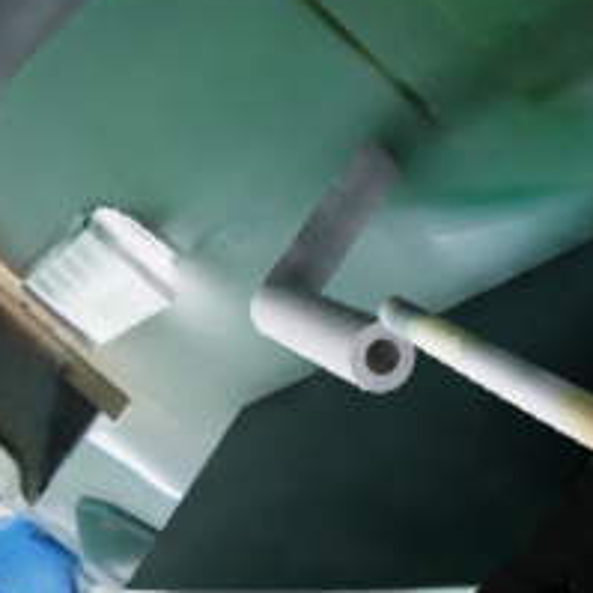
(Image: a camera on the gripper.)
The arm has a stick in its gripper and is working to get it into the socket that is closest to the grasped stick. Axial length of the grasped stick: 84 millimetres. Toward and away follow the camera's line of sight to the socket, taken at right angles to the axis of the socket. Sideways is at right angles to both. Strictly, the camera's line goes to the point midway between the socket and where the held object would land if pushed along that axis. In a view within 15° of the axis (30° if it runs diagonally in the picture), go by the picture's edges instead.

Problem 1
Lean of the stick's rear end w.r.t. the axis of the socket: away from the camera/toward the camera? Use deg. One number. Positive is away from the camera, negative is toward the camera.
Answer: -1.0
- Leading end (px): (393, 311)
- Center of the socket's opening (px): (382, 357)
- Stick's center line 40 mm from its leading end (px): (531, 388)
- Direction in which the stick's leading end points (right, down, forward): [-0.48, -0.07, 0.88]
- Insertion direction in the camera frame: [-0.52, -0.01, 0.85]
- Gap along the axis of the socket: 3.4 mm
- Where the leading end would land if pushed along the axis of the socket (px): (383, 308)
